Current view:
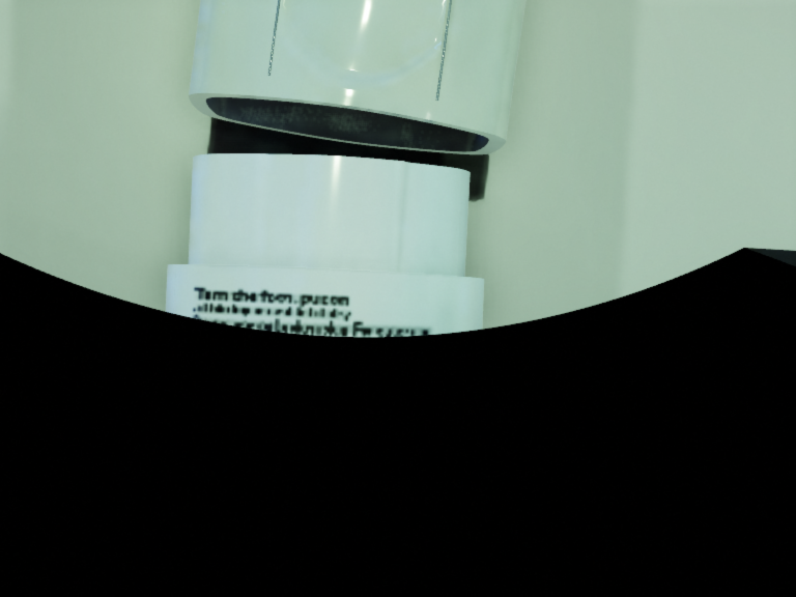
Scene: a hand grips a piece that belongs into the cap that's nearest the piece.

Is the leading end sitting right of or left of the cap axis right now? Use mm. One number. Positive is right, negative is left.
-1.6
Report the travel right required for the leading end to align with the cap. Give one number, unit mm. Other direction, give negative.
1.6
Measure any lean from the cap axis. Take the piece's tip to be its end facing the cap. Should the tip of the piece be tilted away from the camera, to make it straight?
No
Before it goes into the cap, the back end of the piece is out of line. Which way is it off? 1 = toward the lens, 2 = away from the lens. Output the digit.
1
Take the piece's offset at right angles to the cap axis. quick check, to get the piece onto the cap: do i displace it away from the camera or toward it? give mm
toward the camera, 1.8 mm
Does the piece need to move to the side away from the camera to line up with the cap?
No
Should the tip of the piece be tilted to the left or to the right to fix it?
The tip should be tilted to the right.
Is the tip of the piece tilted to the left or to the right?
The tip is tilted to the left.
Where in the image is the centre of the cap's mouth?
x=349, y=126
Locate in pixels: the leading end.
x=333, y=170
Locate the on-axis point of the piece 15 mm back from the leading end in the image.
x=328, y=271
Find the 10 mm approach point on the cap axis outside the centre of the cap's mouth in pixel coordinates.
x=341, y=194
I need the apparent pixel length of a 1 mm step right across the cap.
6.9
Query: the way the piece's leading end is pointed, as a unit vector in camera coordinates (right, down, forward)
[0.04, -1.00, 0.02]
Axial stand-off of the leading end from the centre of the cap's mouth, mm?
6.5 mm
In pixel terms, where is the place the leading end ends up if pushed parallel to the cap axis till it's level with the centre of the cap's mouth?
x=338, y=126
